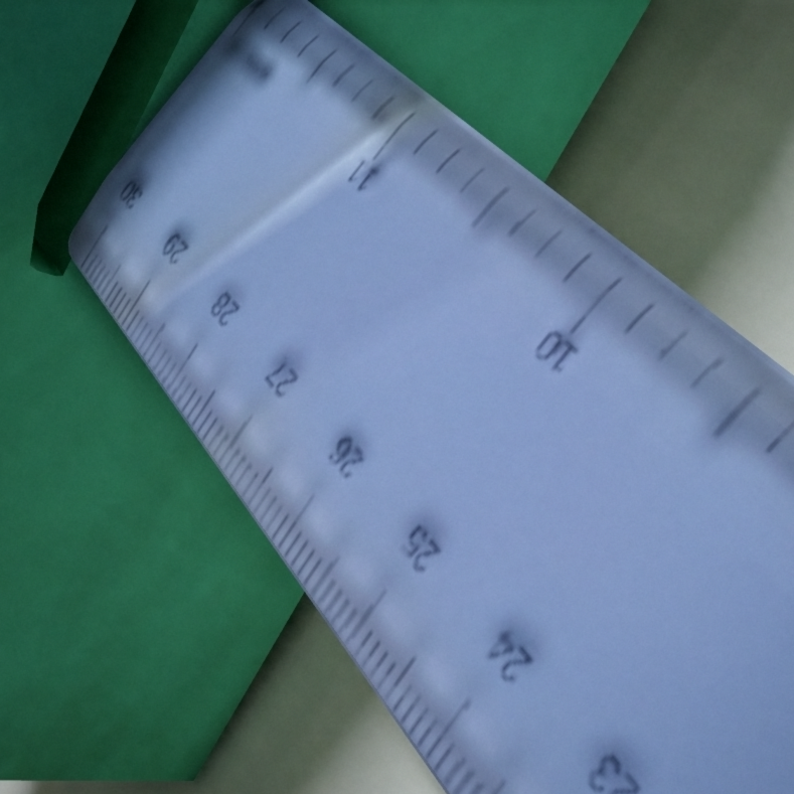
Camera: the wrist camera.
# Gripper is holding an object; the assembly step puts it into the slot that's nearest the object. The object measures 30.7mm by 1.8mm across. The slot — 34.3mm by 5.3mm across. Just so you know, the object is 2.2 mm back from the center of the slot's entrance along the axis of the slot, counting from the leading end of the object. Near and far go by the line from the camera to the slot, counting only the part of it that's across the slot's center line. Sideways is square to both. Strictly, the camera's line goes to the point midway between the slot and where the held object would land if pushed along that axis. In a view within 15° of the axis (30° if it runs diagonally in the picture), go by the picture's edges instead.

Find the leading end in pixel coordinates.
[163, 113]
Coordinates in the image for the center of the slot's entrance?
[116, 105]
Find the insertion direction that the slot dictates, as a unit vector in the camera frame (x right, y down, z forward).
[-0.53, -0.52, 0.67]
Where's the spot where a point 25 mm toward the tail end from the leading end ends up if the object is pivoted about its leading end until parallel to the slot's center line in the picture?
[288, 239]
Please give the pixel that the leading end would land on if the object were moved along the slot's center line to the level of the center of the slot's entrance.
[154, 104]
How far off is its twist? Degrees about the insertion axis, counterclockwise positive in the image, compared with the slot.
-12
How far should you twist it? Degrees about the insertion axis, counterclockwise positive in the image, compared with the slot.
+12
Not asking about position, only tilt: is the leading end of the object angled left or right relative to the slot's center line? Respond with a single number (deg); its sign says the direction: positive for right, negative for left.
1
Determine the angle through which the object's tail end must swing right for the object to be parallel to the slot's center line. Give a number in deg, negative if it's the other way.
1
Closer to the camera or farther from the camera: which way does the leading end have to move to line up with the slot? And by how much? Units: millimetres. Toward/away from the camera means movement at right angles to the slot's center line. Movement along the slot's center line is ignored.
2.5 mm closer
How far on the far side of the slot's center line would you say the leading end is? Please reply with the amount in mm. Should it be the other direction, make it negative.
2.5
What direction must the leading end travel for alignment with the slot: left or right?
left
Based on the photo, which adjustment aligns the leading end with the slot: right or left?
left
